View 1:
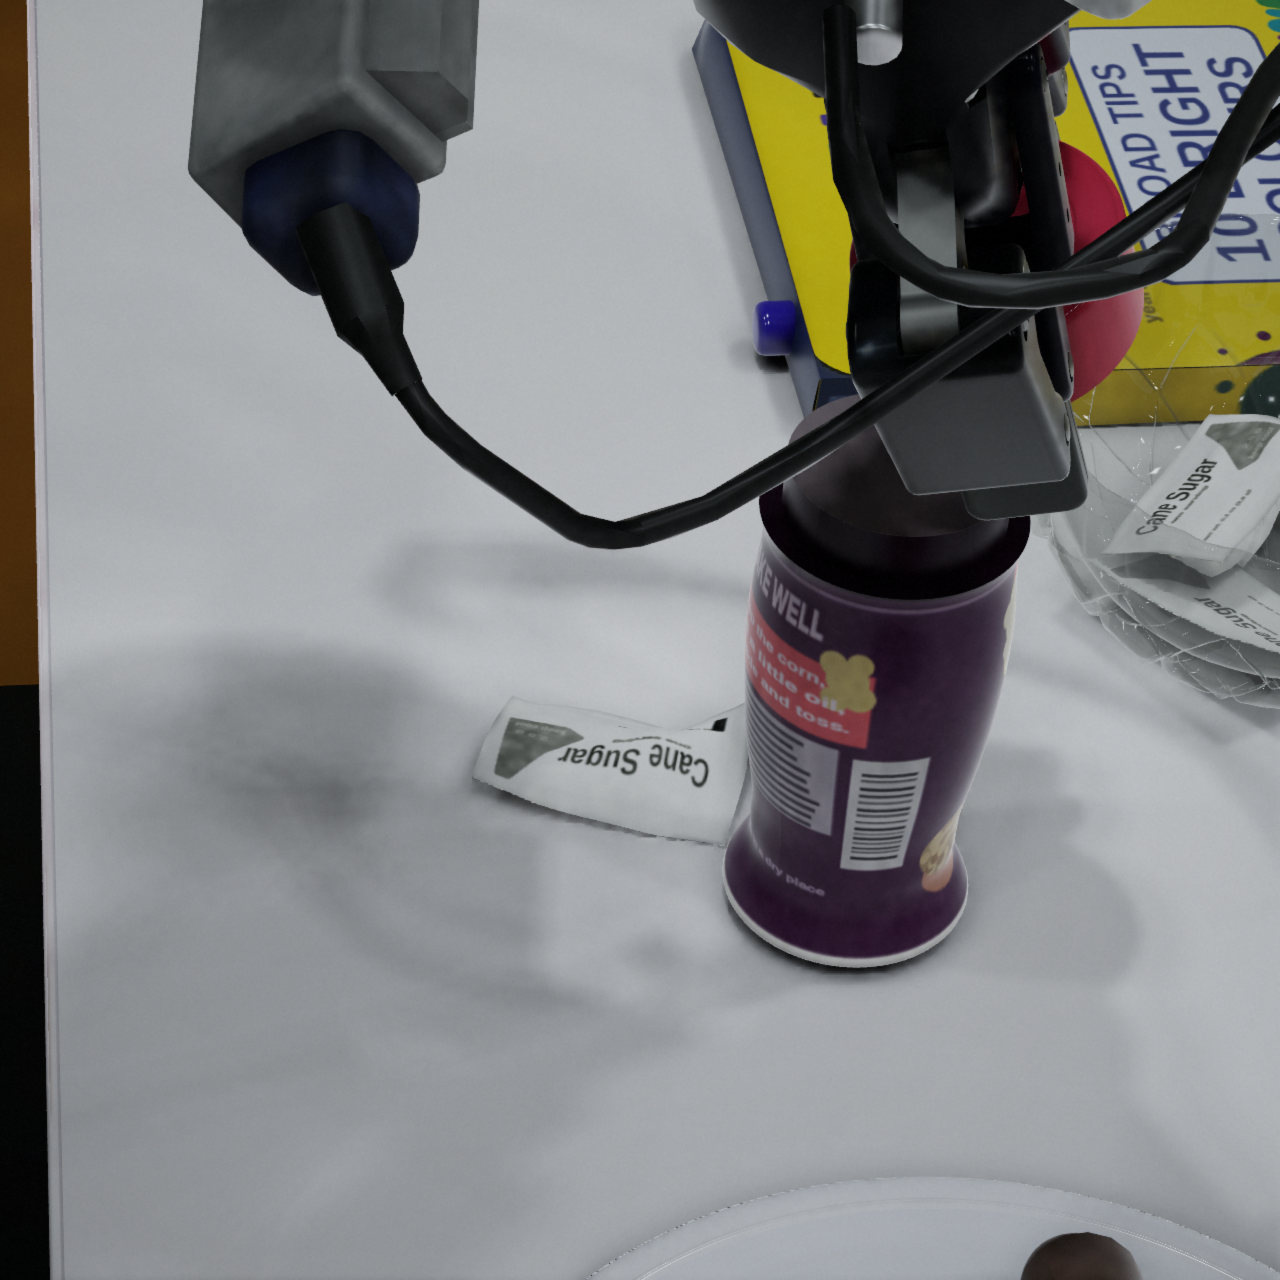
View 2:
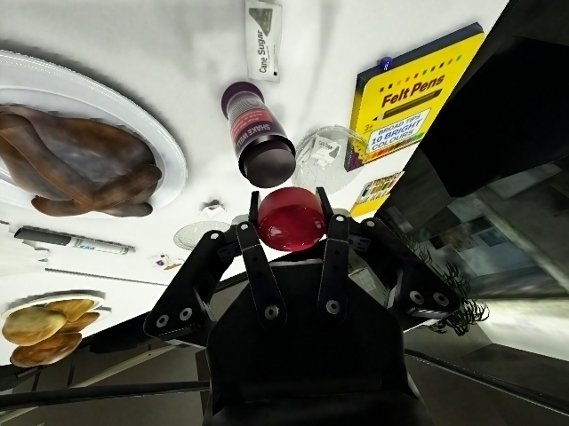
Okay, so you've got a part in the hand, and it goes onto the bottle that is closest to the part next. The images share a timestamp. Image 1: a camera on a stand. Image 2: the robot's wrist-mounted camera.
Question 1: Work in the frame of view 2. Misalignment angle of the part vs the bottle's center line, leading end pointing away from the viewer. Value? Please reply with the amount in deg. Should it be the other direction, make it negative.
20
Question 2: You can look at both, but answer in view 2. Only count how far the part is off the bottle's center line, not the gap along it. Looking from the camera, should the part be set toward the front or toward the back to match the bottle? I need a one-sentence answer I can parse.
It should be set toward the front.
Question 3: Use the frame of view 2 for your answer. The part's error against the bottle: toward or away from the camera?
Away
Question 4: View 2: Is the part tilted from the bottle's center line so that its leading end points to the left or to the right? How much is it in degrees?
right, 11°
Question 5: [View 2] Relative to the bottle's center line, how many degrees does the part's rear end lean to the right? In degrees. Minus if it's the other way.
-11
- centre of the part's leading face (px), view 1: [1005, 312]
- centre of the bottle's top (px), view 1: [901, 462]
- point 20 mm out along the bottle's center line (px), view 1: [913, 376]
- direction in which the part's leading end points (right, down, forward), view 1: [0.23, 0.55, 0.80]
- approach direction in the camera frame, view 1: [-0.07, 0.75, 0.66]
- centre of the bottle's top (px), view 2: [272, 170]
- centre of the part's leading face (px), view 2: [289, 212]
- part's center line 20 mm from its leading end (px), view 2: [292, 230]
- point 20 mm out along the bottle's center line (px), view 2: [280, 188]
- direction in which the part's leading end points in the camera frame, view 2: [-0.06, -0.67, 0.74]
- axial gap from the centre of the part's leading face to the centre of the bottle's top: 33.6 mm
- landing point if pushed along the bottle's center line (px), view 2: [276, 182]
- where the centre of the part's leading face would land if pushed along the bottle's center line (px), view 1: [983, 459]
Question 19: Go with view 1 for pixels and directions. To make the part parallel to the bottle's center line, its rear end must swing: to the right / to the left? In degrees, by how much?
right, 15°
